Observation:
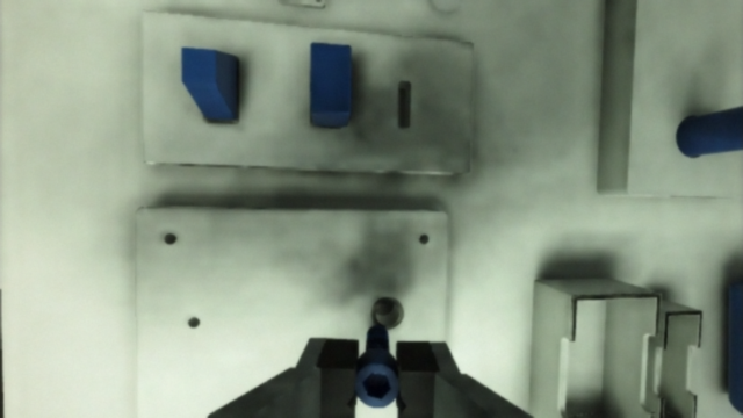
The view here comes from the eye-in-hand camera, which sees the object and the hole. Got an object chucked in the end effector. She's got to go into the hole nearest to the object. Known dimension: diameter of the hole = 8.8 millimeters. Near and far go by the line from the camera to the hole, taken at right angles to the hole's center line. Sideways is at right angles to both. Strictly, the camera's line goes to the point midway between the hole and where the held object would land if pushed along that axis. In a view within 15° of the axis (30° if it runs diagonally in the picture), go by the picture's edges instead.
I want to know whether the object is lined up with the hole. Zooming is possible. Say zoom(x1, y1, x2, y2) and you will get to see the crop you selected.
zoom(300, 278, 440, 418)
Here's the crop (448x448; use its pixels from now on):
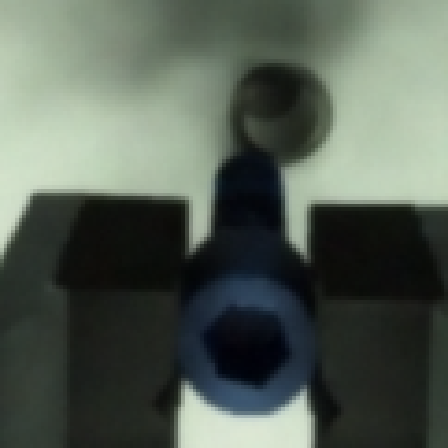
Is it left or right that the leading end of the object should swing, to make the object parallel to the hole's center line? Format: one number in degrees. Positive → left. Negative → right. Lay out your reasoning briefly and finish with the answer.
Leading end at (248, 183)
20 mm back along its center line: (245, 287)
If it were straight, that would be at (281, 286)
The difference has a component of 33.4 px left
At about 10.72 px/mm, that's 33.4 / 10.72 = 3.1 mm
Its back end leans asin(3.1 / 20) = 9° that way, so its leading end points right
=> 9
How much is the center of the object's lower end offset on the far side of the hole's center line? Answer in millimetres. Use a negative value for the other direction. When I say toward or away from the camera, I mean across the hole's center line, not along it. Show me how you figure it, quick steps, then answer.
Leading end at (248, 183), hole at (281, 117)
Gap along the axis ≈ 2.2 mm
Pushed straight in, it lands at (245, 174)
Its miss has a component of 38.2 px to the far side
Scale that way ≈ 8.05 px/mm
Offset = 38.2 / 8.05 = 4.7 mm
=> 4.7
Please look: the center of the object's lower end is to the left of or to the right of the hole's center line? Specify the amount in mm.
6.4 mm left
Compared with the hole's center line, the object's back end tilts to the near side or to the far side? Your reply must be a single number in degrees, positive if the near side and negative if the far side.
3
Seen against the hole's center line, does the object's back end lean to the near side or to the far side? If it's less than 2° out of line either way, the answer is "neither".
near side
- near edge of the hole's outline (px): (269, 83)
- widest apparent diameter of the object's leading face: 71 px
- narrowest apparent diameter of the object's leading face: 68 px
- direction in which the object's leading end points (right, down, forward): [0.04, -0.04, 1.00]
